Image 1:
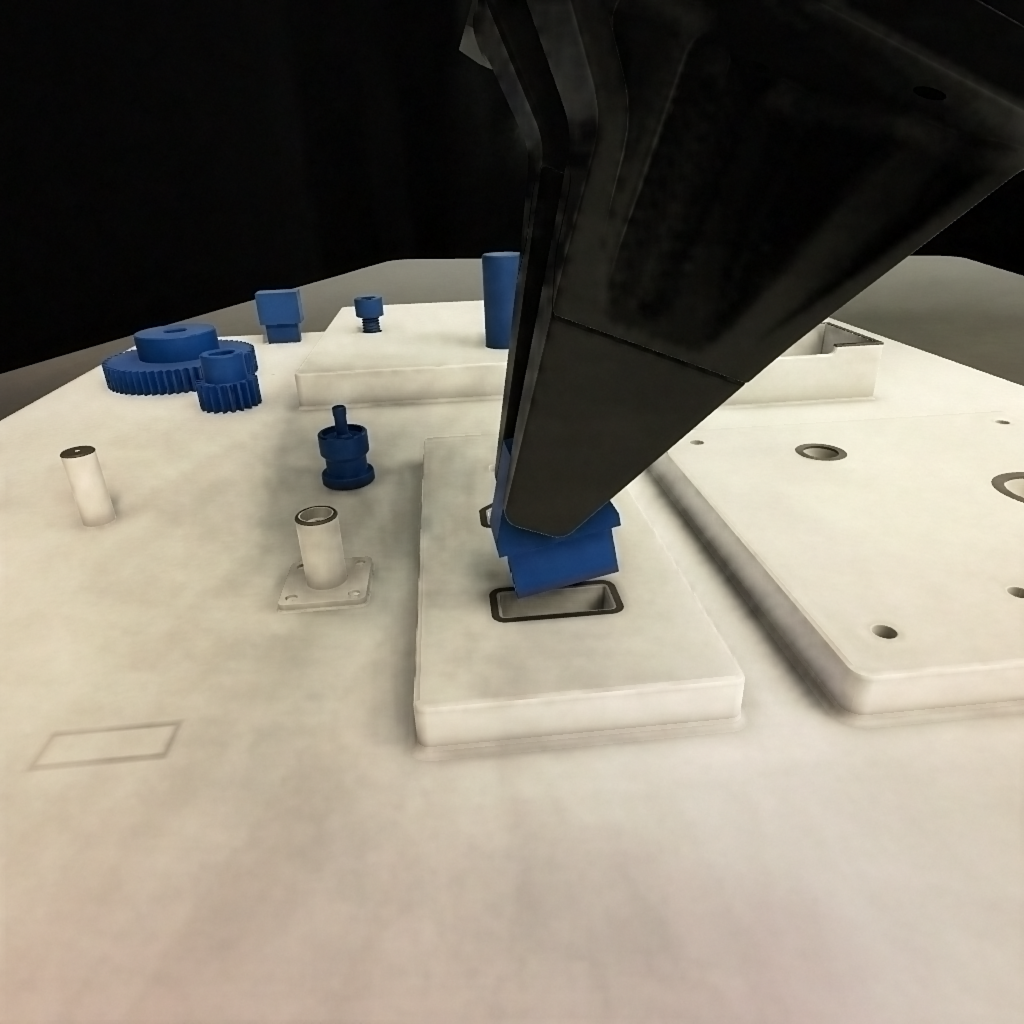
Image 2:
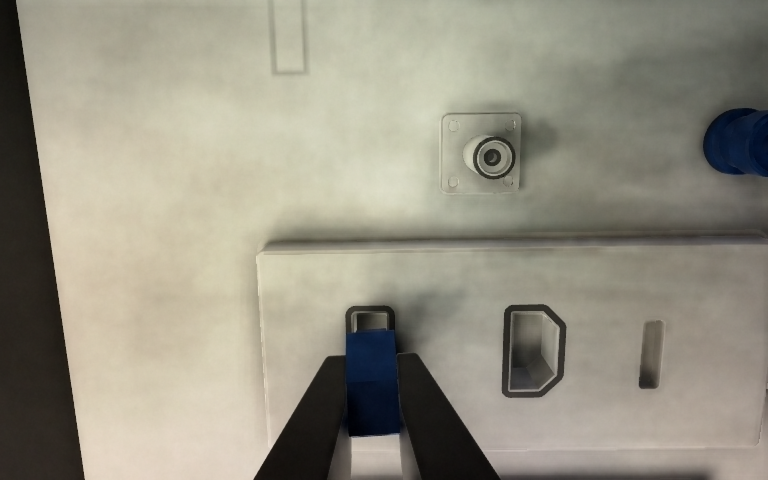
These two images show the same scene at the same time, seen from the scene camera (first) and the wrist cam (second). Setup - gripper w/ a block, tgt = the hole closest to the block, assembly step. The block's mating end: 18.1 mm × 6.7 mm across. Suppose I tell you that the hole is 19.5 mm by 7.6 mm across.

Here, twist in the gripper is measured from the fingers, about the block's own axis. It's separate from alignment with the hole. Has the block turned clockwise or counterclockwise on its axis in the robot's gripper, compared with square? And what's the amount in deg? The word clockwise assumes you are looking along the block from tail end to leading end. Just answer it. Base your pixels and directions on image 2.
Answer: 1 degree counterclockwise
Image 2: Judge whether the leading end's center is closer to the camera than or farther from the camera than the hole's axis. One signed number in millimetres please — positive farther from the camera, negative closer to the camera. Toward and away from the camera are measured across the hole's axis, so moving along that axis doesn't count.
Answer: +1.7
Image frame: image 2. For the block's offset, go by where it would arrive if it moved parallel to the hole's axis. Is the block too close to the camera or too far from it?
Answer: Too far
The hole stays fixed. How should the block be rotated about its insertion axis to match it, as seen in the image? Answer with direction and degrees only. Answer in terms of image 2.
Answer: clockwise 3 degrees
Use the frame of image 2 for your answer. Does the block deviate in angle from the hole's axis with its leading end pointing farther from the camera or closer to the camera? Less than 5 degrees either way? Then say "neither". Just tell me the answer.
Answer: Farther
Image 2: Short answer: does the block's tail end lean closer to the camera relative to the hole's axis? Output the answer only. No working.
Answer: Yes
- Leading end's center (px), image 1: (564, 575)
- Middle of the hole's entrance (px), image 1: (555, 600)
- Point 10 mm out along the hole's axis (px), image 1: (555, 550)
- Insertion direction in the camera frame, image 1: [0.03, 0.90, 0.43]
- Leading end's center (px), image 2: (373, 369)
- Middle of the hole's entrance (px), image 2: (370, 353)
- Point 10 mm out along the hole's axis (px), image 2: (369, 373)
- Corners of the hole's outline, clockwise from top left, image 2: (353, 313), (386, 313), (388, 392), (355, 393)
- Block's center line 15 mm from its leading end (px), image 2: (373, 389)
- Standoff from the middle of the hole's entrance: 4.5 mm
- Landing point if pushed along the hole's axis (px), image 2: (374, 361)
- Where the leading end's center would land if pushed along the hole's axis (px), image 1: (564, 597)
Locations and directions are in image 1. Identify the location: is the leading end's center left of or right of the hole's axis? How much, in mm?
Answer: 1.6 mm right
